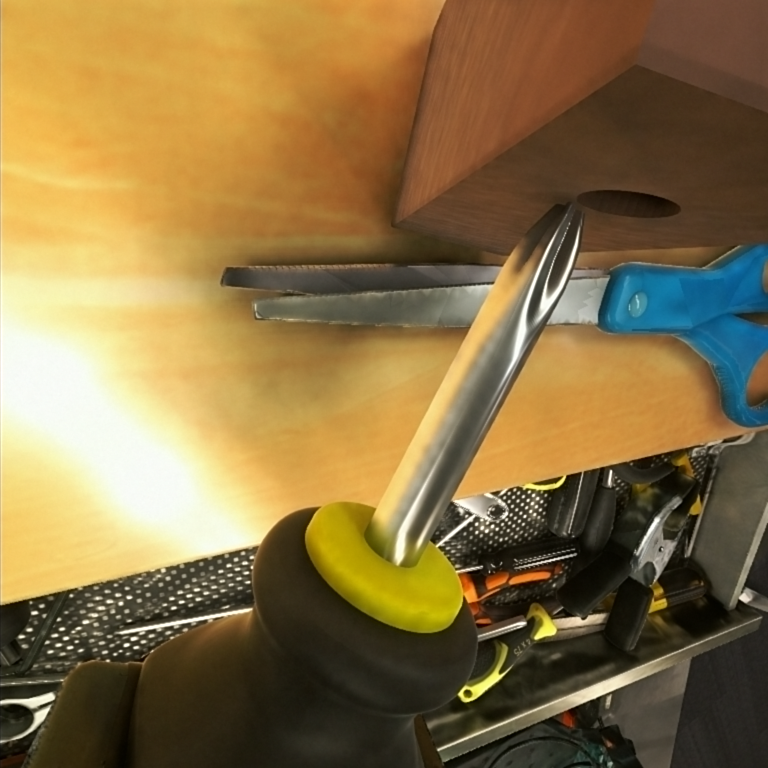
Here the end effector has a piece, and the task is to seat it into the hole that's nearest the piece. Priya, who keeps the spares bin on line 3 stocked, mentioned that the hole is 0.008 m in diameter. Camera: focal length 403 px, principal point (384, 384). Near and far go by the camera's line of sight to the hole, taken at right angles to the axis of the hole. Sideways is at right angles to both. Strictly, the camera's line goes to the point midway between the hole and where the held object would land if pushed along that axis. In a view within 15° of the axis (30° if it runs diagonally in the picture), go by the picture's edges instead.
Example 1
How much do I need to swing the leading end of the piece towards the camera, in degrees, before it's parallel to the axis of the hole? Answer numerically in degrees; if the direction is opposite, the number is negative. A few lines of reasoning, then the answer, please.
If it were straight, the piece would be seen about 78° from end-on
It's seen about 66° from end-on
Its tail end leans 78 - 66 = 12° towards the camera, so its leading end points away from the camera
Answer: 12
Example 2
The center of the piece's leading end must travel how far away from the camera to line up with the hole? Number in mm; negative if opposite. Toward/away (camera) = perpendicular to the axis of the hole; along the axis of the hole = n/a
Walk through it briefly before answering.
Leading end at (570, 209), hole at (625, 204)
Gap along the axis ≈ 0.5 mm
Pushed straight in, it lands at (572, 203)
Its miss has a component of 6.0 px away from the camera
Scale that way ≈ 3.03 px/mm
Offset = 6.0 / 3.03 = 2.0 mm
Answer: -2.0
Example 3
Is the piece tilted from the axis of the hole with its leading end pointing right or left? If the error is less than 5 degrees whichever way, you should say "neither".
right
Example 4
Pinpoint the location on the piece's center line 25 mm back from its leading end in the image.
(442, 445)
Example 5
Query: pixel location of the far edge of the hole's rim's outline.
(619, 215)
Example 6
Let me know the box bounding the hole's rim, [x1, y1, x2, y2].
[576, 190, 681, 217]
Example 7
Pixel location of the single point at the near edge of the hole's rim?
(633, 191)
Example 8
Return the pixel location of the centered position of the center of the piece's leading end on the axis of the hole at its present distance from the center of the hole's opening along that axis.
(623, 211)
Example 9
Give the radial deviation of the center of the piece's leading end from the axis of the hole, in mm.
4.7
